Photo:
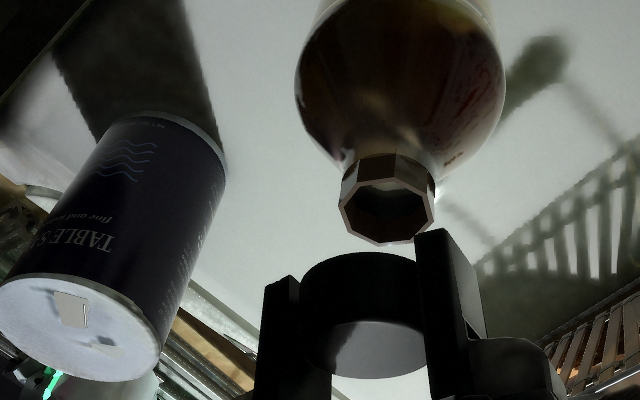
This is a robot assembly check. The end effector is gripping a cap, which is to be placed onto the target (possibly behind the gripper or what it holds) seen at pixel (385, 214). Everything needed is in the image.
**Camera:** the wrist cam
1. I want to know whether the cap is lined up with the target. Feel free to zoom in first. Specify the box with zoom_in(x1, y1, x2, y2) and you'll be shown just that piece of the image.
zoom_in(220, 80, 540, 400)
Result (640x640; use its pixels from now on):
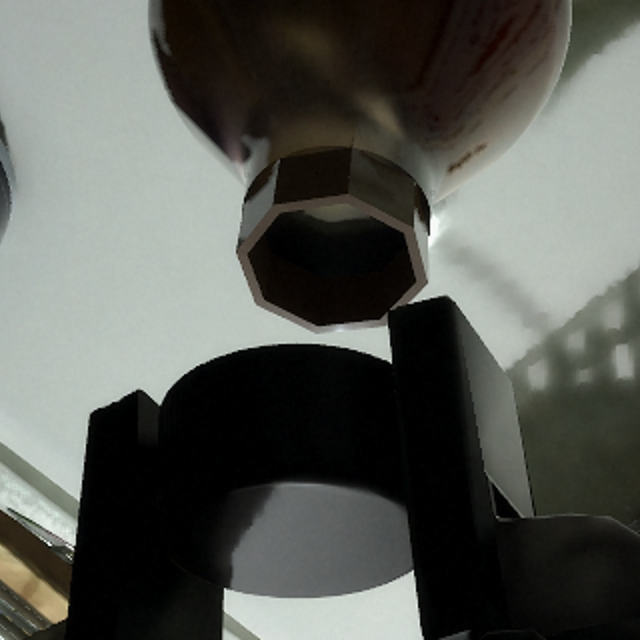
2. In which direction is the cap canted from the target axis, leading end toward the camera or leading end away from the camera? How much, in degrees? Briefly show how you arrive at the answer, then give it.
If it were straight, the cap would be seen about 50° from end-on
It's seen about 59° from end-on
Its tail end leans 59 - 50 = 9° away from the camera, so its leading end points toward the camera
=> 9° toward
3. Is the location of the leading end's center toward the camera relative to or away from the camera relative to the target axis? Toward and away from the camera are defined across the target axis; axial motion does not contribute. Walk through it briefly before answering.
Leading end at (295, 418), target at (331, 268)
Gap along the axis ≈ 28.2 mm
Pushed straight on, it lands at (313, 253)
Its miss has a component of 13.0 px toward the camera
Scale that way ≈ 5.61 px/mm
Offset = 13.0 / 5.61 = 2.3 mm
=> toward
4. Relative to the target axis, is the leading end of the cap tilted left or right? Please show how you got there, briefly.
Leading end at (295, 418)
10 mm back along its center line: (296, 498)
If it were straight, that would be at (287, 490)
The difference has a component of 10.5 px right
At about 9.3 px/mm, that's 10.5 / 9.3 = 1.1 mm
Its tail end leans asin(1.1 / 10) = 6° that way, so its leading end points left
=> left
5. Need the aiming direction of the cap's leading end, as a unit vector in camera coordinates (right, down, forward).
[0.03, -0.77, 0.63]
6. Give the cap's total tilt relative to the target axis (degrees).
11
